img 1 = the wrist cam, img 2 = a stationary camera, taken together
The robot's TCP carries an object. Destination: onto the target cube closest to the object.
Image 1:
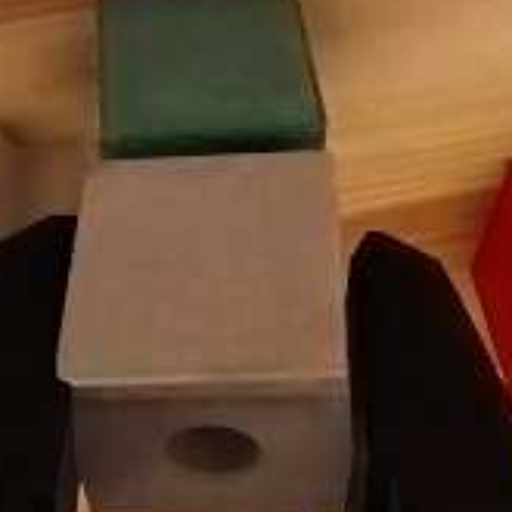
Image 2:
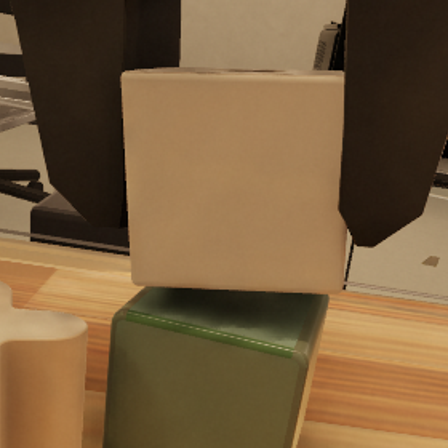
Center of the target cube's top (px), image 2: (233, 296)
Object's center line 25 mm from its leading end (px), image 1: (213, 422)
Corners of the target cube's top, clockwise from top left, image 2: (110, 309), (176, 253), (330, 286), (308, 355)

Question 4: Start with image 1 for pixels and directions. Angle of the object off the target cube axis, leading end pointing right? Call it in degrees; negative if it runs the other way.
+8

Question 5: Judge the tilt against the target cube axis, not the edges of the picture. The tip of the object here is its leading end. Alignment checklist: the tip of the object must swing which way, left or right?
left

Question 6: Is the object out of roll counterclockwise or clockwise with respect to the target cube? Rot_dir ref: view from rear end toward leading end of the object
Counterclockwise

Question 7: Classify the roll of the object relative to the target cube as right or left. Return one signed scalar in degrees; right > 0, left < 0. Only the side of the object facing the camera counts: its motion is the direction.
-8
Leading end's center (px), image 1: (220, 228)
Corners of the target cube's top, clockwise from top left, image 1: (100, 143), (329, 129), (309, 272), (103, 287)
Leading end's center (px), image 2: (244, 261)
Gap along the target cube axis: 5.1 mm

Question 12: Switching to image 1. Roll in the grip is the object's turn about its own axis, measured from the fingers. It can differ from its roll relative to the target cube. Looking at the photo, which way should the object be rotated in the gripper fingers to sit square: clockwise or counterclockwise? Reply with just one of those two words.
clockwise

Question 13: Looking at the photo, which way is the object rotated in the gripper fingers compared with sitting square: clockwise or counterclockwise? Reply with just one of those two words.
counterclockwise
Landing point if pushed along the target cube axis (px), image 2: (240, 290)

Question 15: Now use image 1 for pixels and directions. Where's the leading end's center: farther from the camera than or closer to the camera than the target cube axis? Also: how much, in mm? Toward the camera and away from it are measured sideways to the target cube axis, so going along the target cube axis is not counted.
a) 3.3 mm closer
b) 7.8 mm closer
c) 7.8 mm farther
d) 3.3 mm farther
a
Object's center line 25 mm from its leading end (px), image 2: (246, 100)
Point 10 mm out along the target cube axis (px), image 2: (241, 237)
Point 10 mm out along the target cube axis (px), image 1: (219, 278)
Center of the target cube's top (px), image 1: (212, 212)
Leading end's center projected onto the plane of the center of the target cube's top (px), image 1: (216, 195)

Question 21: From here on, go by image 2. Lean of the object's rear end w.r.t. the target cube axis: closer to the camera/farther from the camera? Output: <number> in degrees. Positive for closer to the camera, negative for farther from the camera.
-1

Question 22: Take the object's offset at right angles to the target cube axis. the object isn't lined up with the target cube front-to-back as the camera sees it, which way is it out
back, away from the camera

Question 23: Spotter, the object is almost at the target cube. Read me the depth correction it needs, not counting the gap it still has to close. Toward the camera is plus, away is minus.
+3.2 mm
